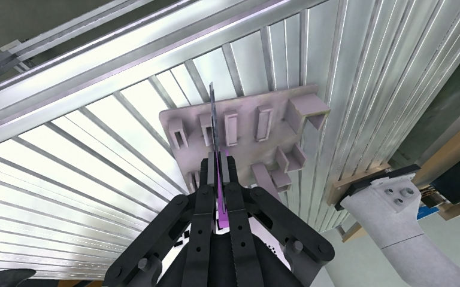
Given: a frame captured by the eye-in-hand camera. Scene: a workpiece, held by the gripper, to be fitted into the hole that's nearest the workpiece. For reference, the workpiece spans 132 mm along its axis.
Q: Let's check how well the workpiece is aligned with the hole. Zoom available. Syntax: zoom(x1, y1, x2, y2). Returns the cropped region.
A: zoom(100, 90, 270, 260)
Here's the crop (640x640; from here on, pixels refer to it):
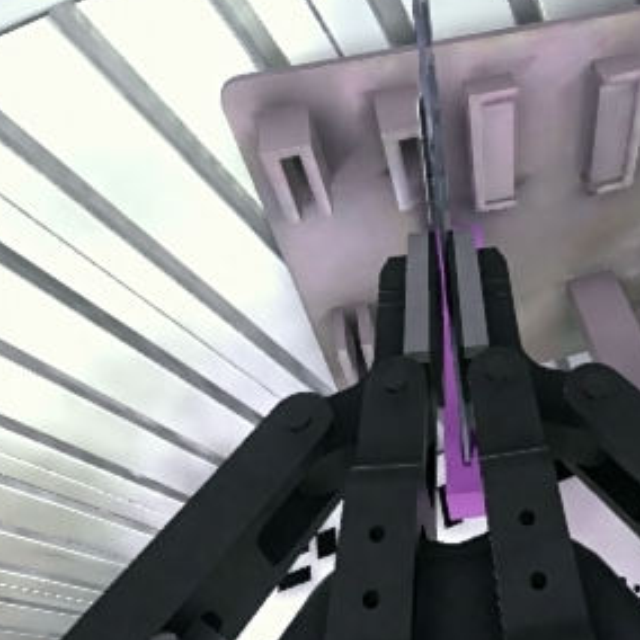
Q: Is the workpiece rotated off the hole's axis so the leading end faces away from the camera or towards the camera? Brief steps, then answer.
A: If it were straight, the workpiece would be seen about 25° from end-on
It's seen about 47° from end-on
Its rear end leans 47 - 25 = 22° away from the camera, so its leading end points towards the camera
So: towards
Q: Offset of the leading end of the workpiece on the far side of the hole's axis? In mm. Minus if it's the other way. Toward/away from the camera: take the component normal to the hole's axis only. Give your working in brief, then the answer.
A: Leading end at [467, 425], hole at [465, 417]
Gap along the axis ≈ 7.5 mm
Pushed straight in, it lands at [468, 435]
Its miss has a component of 18.6 px towards the camera
Scale that way ≈ 3.01 px/mm
Offset = 18.6 / 3.01 = 6.2 mm
So: -6.2
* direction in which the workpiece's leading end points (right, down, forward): [0.07, 0.91, 0.42]
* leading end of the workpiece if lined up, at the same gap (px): [464, 406]
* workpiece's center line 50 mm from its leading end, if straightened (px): [456, 339]
